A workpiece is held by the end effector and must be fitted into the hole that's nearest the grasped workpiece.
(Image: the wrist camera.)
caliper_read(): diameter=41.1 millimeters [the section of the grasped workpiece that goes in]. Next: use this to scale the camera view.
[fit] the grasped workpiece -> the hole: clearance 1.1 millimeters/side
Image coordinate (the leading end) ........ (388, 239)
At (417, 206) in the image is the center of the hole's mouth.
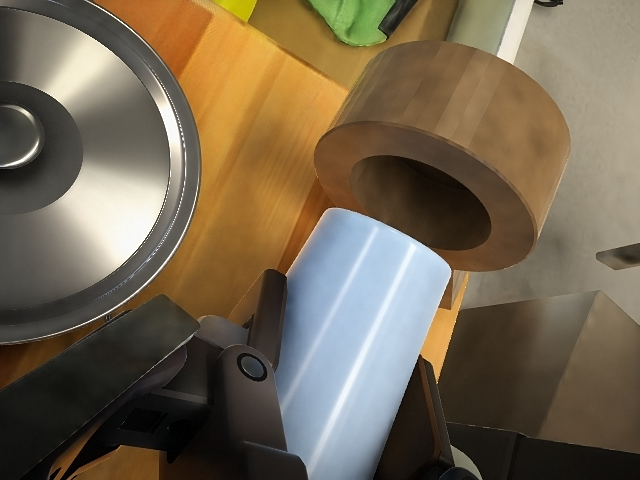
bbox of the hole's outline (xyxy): [348, 155, 491, 250]
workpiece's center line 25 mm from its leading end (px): (347, 321)
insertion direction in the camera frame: [0.46, -0.80, 0.38]
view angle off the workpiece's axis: 80°
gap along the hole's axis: 15.1 mm
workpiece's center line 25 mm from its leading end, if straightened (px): (348, 318)
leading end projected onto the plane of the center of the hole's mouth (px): (410, 196)
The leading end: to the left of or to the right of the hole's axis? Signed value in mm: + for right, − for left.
-2.9
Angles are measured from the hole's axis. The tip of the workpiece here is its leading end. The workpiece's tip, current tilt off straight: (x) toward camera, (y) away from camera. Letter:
x
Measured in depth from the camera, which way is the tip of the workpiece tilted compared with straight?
Toward the camera
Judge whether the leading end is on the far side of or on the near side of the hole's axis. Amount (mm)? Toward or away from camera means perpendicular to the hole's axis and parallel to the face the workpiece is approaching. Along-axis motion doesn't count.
near side, 3.5 mm
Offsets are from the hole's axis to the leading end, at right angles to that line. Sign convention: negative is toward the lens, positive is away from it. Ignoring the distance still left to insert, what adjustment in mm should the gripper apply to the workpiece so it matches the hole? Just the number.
3.5
